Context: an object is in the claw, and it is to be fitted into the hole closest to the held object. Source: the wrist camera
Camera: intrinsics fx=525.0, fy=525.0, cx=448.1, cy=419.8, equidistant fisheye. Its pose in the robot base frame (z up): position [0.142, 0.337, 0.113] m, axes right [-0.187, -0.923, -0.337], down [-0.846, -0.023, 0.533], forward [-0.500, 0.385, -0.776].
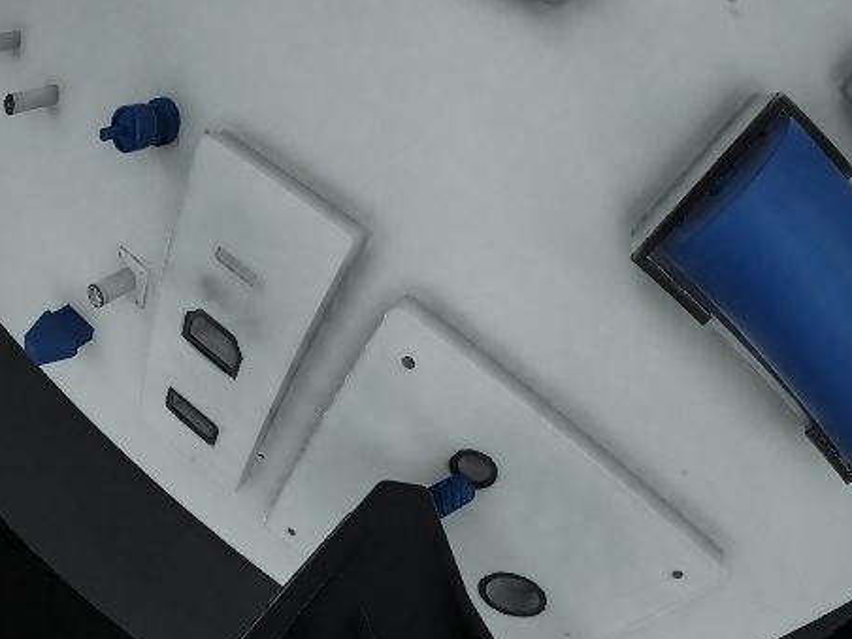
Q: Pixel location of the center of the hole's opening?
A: (473, 469)
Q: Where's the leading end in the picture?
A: (462, 488)
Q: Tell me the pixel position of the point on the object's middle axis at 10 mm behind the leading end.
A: (437, 501)
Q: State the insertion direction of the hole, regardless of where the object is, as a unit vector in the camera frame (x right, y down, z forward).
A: [0.34, -0.53, 0.78]
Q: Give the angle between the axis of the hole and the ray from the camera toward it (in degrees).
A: 43
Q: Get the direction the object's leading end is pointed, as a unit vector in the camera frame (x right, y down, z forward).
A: [0.62, -0.20, 0.76]
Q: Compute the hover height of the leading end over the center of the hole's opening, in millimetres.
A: 3.3
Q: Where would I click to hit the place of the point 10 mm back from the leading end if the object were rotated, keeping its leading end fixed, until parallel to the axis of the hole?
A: (448, 514)
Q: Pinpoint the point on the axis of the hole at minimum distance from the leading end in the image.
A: (469, 477)
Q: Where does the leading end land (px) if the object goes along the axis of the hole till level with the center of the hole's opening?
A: (466, 480)
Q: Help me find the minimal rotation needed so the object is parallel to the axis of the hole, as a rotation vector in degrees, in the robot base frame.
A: [16, -19, 0]
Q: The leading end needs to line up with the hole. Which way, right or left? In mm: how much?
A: 0.4 mm right
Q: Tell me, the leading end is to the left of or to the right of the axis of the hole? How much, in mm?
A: 0.4 mm left
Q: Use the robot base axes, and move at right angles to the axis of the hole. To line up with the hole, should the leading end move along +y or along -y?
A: -y
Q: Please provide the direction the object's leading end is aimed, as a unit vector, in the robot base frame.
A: [-0.32, -0.27, -0.91]
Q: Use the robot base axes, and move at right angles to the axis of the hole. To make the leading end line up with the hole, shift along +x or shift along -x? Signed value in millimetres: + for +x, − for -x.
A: 3.7
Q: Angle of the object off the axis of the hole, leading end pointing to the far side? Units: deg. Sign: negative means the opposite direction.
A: 9
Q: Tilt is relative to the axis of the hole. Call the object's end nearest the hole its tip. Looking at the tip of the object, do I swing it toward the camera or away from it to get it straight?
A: Toward
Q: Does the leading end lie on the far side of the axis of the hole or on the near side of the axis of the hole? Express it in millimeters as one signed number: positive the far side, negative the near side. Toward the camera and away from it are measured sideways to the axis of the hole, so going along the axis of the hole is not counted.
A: 4.4
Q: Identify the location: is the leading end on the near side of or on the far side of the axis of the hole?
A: Far side
